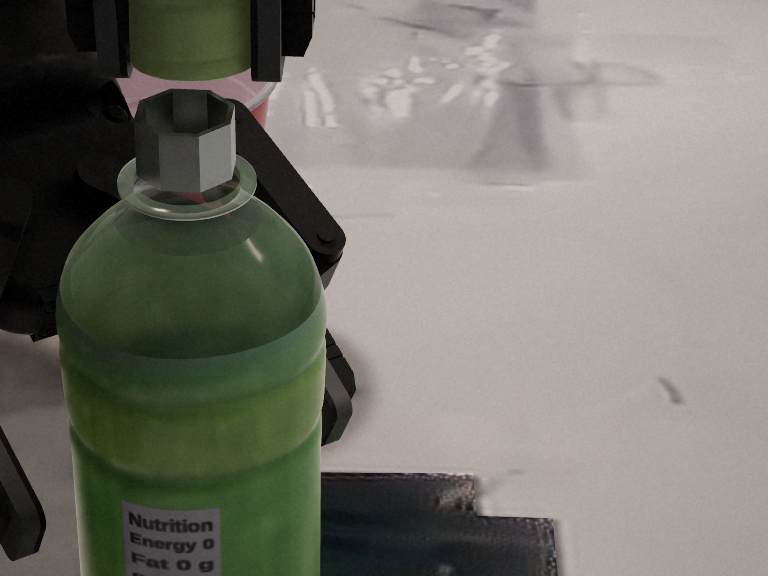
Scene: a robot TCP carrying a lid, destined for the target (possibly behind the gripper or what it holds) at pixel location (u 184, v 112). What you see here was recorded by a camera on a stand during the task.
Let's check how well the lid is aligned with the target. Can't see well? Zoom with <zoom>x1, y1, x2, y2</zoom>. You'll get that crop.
<zoom>110, 20, 300, 210</zoom>
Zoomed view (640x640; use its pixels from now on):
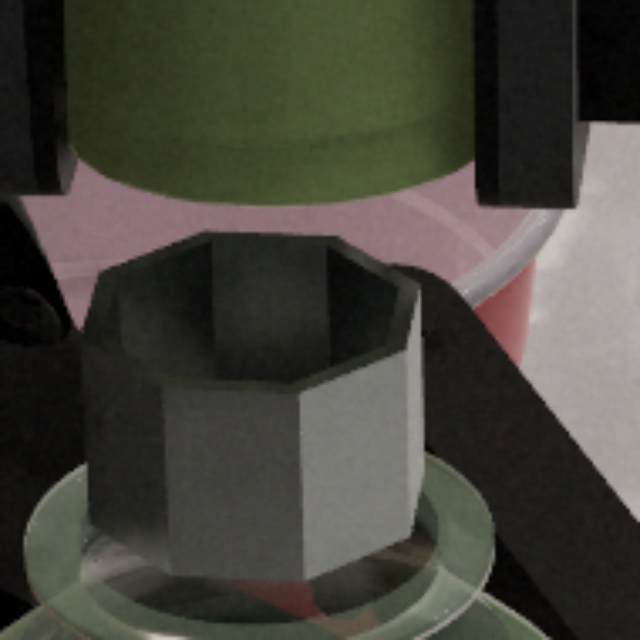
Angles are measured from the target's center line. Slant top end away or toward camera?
toward
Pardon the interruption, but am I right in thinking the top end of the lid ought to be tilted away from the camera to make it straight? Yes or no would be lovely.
No
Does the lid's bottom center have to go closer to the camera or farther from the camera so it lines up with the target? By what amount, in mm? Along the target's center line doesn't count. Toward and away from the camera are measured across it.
5.8 mm closer
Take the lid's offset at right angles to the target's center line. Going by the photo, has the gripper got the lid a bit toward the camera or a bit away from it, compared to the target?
A bit away from the camera, 5.8 mm.
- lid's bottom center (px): [280, 127]
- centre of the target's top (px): [251, 310]
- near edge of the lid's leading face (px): [283, 207]
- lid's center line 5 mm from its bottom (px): [279, 58]
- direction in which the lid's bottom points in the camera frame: [-0.02, 0.89, 0.46]
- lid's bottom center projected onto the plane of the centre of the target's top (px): [285, 268]
